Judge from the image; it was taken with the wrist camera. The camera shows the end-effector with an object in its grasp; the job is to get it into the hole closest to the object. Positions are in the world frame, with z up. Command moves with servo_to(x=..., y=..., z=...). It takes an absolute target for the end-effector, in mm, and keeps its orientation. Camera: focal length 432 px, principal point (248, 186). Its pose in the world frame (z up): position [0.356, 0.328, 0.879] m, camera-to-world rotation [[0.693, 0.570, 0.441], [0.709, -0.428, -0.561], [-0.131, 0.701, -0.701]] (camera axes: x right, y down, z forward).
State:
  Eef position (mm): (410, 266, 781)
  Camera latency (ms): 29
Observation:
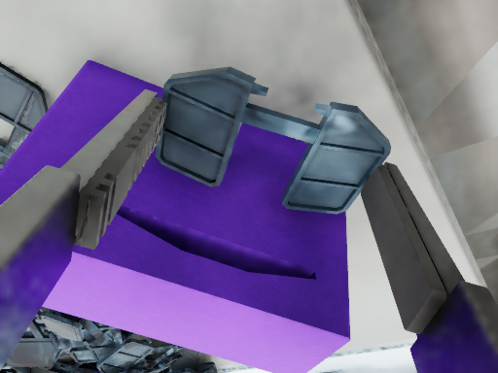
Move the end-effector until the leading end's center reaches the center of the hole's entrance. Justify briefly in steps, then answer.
Now at (410, 266, 781)
Move by (-1, -9, 21)
x: 410 - 1 = 409
y: 266 - 9 = 257
z: 781 + 21 = 802
So: servo_to(x=409, y=257, z=802)
